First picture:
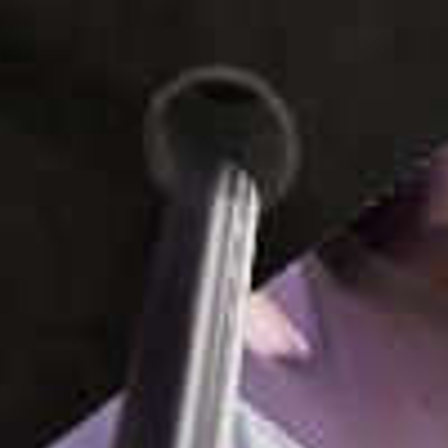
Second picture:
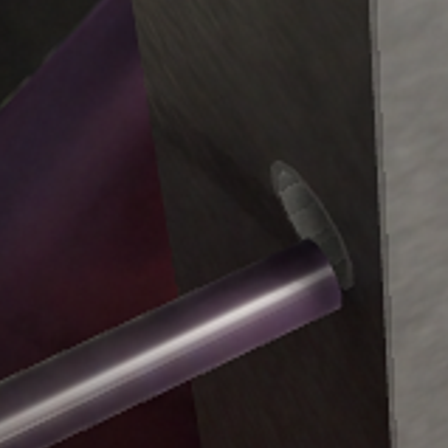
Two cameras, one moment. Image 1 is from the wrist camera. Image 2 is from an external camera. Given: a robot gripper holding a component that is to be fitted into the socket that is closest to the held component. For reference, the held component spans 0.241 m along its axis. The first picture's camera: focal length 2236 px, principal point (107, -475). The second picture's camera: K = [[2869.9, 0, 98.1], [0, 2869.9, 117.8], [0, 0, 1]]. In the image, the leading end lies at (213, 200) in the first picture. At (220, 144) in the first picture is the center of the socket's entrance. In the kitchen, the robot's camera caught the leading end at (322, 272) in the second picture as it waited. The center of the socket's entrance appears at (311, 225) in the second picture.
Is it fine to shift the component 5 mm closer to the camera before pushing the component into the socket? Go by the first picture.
Not yet. Swing the component's tail end 4° farther from the camera, pivoting on its leading end. Then make that move, and slide it straight in.
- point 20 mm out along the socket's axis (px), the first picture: (206, 242)
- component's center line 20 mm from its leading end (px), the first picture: (202, 290)
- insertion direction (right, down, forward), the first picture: [0.11, -0.13, 0.99]
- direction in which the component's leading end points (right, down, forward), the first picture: [0.09, -0.06, 0.99]
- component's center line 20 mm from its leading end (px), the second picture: (149, 360)
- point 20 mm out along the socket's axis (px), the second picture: (143, 323)
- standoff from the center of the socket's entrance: 1 mm
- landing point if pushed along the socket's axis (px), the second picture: (332, 267)
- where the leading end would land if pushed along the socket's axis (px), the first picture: (214, 195)
